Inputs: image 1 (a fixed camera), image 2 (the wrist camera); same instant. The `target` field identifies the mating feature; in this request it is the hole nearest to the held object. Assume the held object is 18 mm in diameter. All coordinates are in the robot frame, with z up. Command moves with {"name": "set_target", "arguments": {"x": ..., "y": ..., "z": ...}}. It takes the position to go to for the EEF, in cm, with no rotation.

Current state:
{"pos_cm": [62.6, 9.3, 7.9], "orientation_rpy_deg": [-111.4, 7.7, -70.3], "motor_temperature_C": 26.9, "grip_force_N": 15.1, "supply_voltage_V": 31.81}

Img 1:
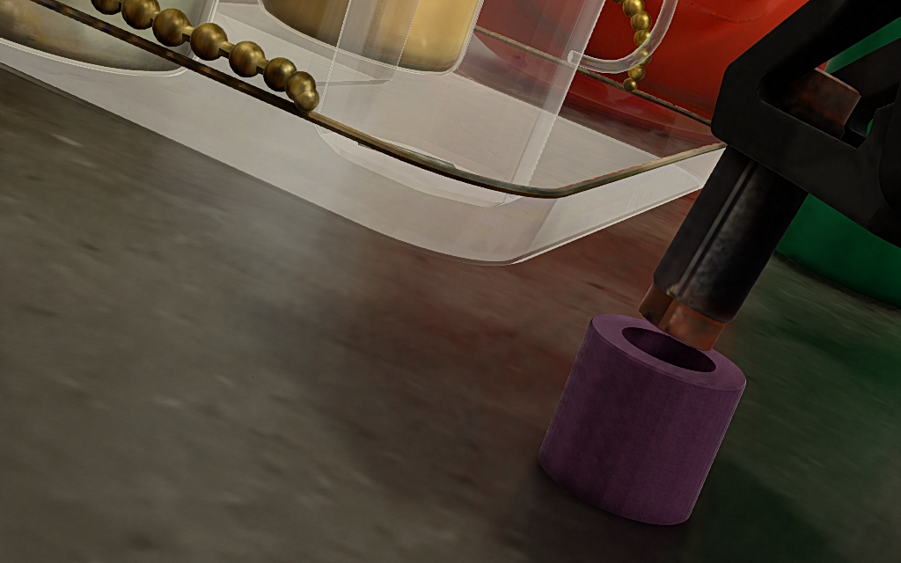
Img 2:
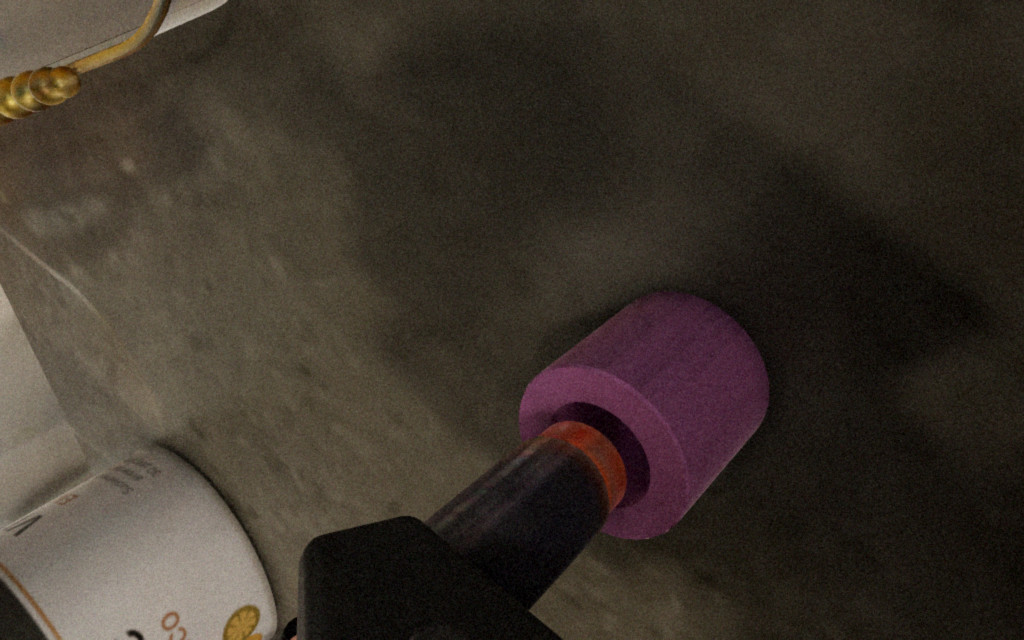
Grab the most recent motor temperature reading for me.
26.9 C
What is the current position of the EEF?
[62.6, 9.3, 7.9]
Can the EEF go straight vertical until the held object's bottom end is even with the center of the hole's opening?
{"name": "set_target", "arguments": {"x": 62.6, "y": 9.3, "z": 7.5}}
